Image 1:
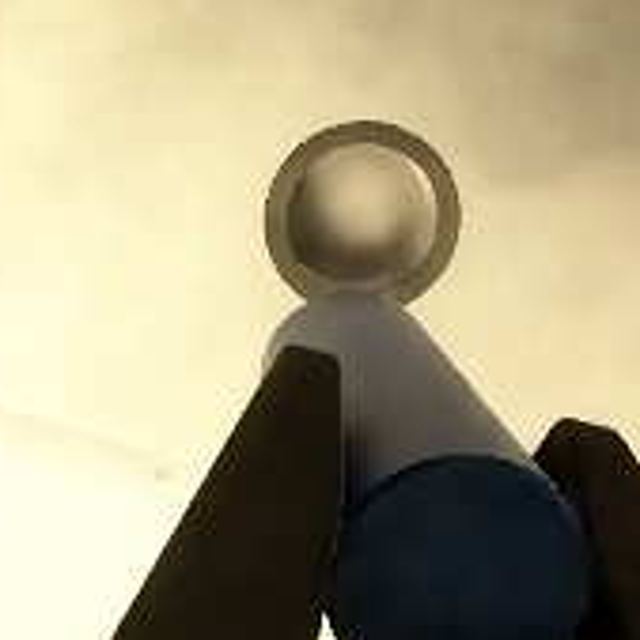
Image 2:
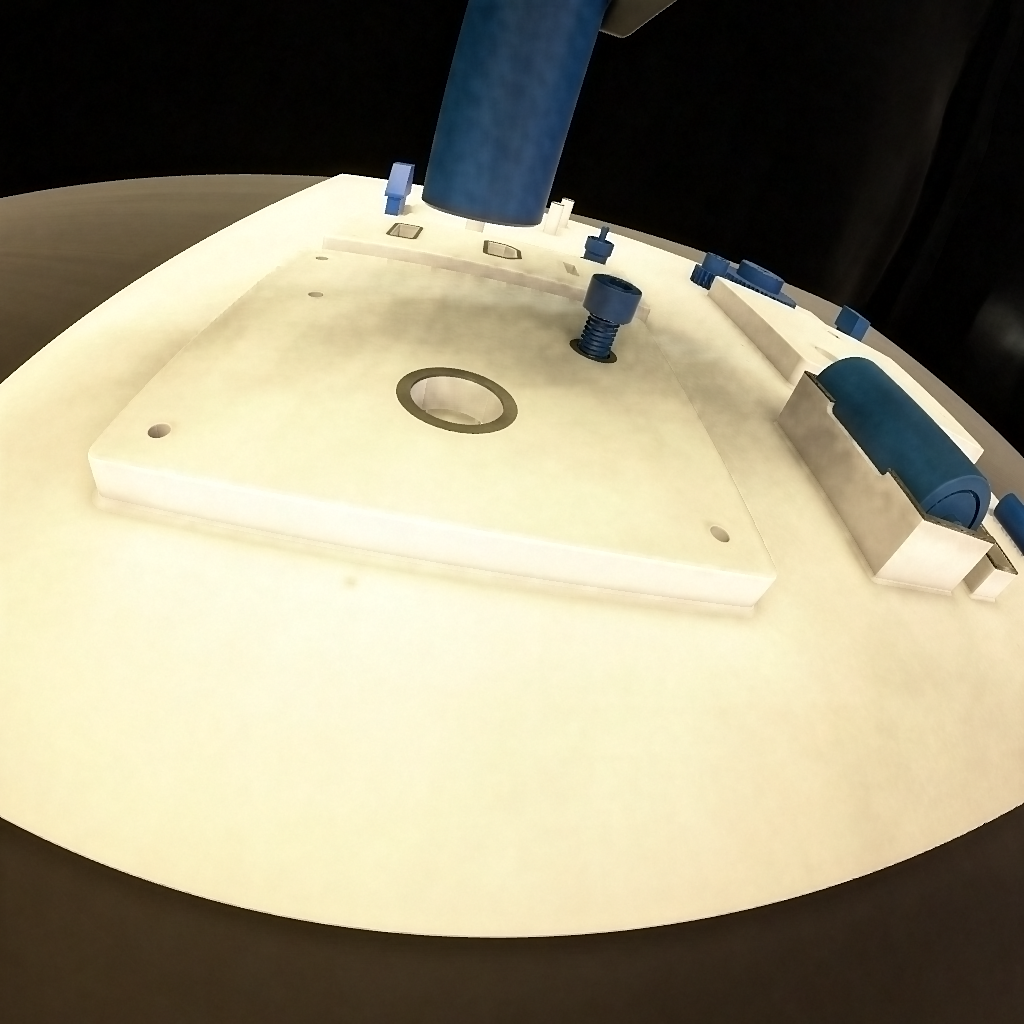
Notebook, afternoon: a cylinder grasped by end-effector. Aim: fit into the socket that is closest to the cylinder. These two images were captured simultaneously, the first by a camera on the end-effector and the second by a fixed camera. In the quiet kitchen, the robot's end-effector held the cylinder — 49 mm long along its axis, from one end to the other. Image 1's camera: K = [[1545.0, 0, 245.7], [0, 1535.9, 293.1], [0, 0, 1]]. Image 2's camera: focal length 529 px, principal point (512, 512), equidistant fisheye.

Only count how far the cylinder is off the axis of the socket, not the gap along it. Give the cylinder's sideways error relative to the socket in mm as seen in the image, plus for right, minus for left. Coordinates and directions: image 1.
-7 mm
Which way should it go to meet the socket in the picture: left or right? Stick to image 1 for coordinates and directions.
Right
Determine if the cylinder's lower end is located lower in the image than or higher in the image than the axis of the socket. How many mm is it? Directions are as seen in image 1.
lower, 9 mm
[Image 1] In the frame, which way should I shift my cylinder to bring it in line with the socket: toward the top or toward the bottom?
top
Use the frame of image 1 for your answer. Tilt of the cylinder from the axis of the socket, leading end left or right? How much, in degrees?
right, 1°
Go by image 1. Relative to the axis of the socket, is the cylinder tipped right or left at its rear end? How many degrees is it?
left, 1°
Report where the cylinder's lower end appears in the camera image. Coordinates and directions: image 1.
(348, 377)
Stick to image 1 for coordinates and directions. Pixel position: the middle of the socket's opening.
(362, 220)
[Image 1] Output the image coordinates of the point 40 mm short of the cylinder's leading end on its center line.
(431, 532)
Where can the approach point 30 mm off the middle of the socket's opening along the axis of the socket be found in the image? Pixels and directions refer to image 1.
(414, 272)
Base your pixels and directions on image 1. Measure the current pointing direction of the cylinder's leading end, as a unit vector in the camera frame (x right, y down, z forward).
[-0.07, -0.20, 0.98]
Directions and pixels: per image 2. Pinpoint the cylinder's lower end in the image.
(481, 211)
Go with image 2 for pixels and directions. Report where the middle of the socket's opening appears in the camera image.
(457, 397)
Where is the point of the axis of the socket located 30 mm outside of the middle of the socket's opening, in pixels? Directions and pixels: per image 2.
(498, 236)
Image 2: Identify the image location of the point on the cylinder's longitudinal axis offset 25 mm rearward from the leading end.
(527, 35)
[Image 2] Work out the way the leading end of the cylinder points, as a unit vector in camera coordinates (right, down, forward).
[-0.24, 0.72, 0.65]
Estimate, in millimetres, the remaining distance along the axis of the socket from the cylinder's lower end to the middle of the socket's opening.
35 mm
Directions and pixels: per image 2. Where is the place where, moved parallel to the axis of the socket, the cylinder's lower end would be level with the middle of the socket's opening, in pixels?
(431, 424)
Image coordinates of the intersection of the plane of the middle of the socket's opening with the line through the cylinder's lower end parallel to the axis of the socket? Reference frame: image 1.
(301, 296)
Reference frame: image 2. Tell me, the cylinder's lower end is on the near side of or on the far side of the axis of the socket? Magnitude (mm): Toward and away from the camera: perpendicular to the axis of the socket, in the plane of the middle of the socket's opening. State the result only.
near side, 10 mm
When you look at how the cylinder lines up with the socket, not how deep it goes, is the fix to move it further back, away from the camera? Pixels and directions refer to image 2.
Yes
